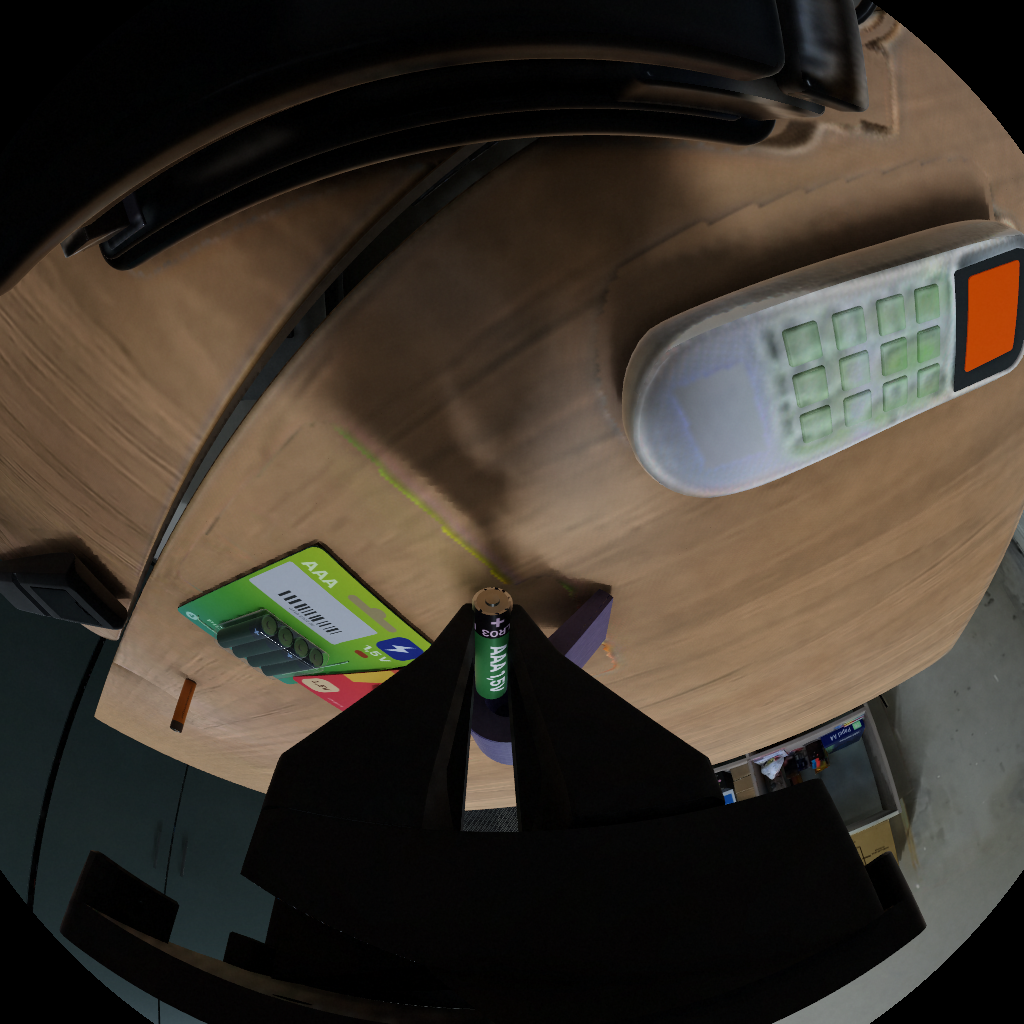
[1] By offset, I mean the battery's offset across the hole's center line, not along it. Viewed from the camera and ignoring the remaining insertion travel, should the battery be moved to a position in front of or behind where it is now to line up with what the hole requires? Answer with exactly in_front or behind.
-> in_front
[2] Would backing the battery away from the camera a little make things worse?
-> Yes
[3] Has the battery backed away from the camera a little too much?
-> Yes
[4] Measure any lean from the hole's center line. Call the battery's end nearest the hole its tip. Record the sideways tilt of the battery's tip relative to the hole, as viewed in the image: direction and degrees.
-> Left, 8.4°
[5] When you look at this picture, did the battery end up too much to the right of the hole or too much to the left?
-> left
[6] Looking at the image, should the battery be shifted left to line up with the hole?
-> No
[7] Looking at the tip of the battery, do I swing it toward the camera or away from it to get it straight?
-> Away
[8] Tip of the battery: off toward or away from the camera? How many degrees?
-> Toward, 4.9°
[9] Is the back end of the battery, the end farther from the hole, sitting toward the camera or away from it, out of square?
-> Away from it
